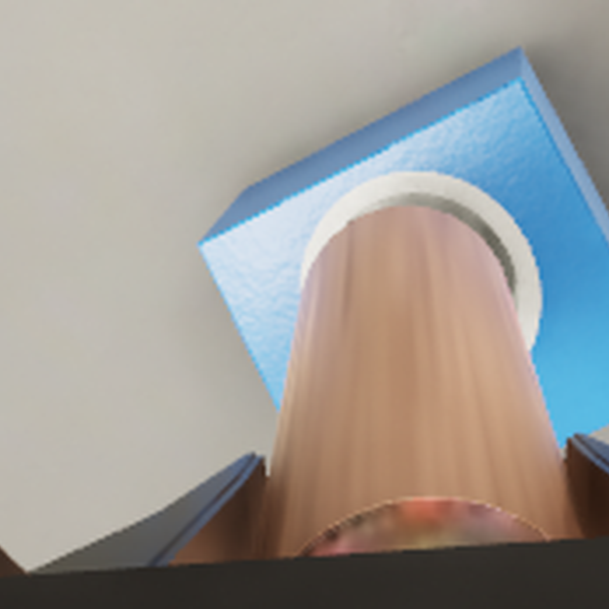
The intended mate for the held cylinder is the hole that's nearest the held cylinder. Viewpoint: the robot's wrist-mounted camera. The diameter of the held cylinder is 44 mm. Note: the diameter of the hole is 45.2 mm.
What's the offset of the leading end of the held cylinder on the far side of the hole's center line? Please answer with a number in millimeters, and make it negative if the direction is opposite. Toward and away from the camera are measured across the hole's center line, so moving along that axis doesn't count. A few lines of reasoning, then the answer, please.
Leading end at (405, 312), hole at (418, 294)
Gap along the axis ≈ 18.3 mm
Pushed straight in, it lands at (414, 276)
Its miss has a component of 16.3 px to the near side
Scale that way ≈ 4.46 px/mm
Offset = 16.3 / 4.46 = 3.7 mm
=> -3.7
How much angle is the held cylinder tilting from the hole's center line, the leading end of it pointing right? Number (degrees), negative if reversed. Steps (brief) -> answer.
Leading end at (405, 312)
50 mm back along its center line: (414, 456)
If it were straight, that would be at (369, 455)
The difference has a component of 43.9 px right
At about 6.44 px/mm, that's 43.9 / 6.44 = 6.8 mm
Its tail end leans asin(6.8 / 50) = 8° that way, so its leading end points left
=> -8
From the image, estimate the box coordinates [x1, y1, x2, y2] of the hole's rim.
[320, 193, 518, 396]
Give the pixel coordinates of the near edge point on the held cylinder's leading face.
(429, 207)
